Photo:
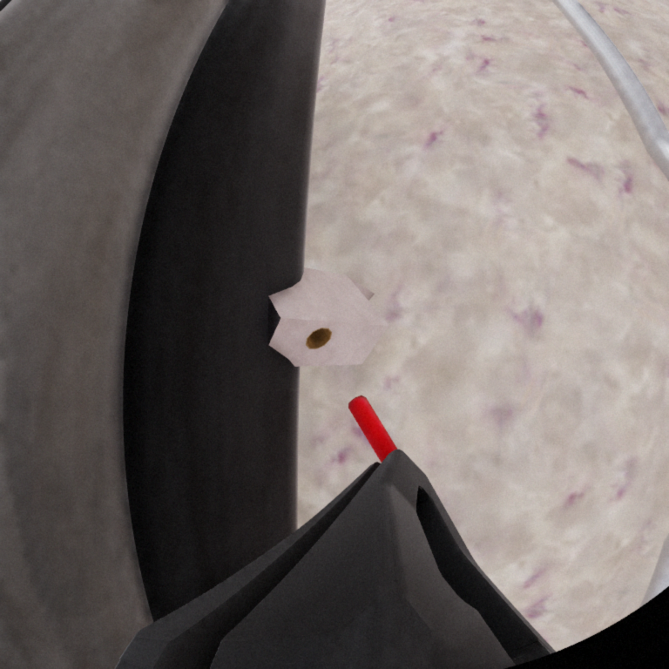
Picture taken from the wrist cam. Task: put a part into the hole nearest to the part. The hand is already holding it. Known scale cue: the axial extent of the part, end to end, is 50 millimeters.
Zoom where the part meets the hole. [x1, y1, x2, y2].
[250, 300, 450, 500]
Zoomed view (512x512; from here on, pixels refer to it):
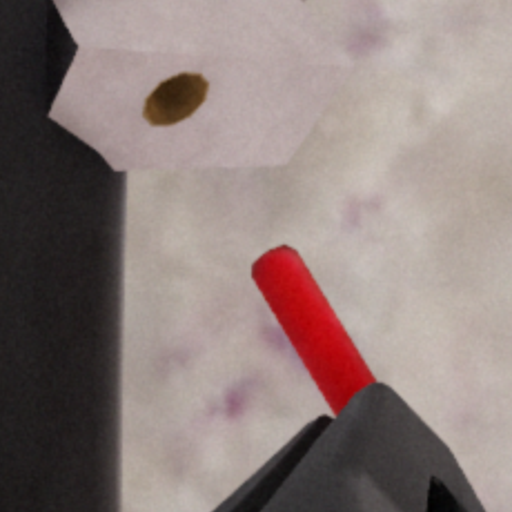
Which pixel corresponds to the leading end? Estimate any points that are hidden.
[266, 251]
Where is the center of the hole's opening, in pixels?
[176, 99]
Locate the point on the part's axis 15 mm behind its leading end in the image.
[332, 359]
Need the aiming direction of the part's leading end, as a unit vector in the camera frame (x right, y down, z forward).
[-0.50, -0.82, 0.29]
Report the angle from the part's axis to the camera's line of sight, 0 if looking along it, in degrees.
84 deg
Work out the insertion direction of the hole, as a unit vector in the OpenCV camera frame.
[-0.45, -0.67, 0.59]
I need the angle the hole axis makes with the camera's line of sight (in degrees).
53 deg
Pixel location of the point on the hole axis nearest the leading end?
[264, 239]
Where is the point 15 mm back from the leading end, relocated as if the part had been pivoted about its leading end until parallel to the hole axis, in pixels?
[332, 353]
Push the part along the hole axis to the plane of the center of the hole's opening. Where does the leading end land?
[179, 113]
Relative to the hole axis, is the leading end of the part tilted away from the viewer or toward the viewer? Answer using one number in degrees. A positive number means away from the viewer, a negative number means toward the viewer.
-19
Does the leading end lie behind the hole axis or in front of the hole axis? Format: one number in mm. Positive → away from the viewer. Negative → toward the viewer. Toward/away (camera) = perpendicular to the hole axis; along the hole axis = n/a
3
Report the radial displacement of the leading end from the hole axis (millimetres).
3 mm
